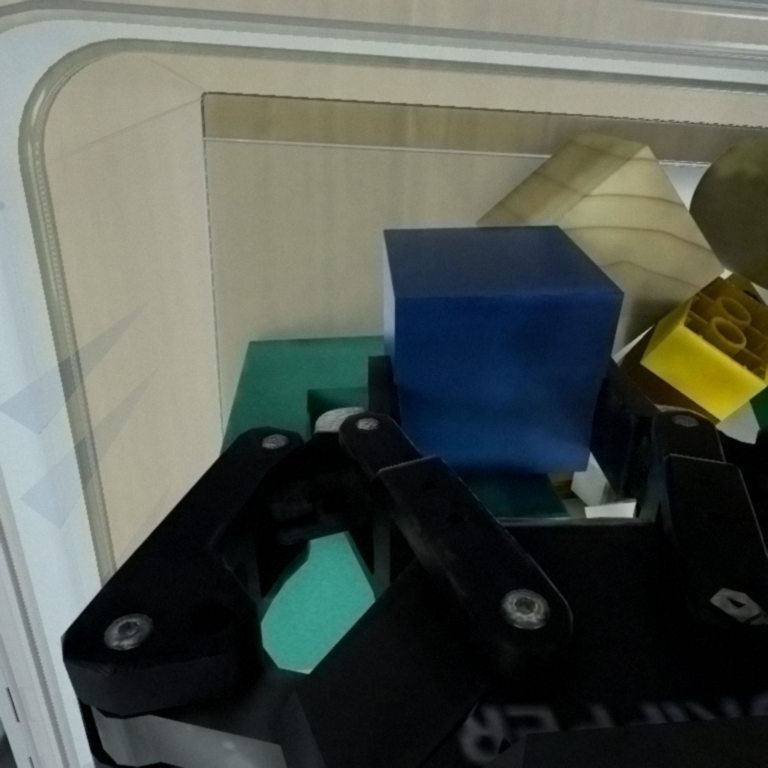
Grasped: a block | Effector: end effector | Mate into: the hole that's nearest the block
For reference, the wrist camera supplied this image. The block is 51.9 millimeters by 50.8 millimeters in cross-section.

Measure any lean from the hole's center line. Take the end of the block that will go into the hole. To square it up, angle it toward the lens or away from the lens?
Toward the lens

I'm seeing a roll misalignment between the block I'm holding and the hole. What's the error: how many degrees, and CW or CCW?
2.3° CW

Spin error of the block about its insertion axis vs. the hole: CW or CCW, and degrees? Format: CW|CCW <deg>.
CW 2.3

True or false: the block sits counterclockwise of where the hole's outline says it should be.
False.

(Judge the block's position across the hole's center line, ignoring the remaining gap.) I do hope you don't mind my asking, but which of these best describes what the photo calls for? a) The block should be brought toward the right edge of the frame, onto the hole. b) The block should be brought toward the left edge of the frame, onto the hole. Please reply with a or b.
b
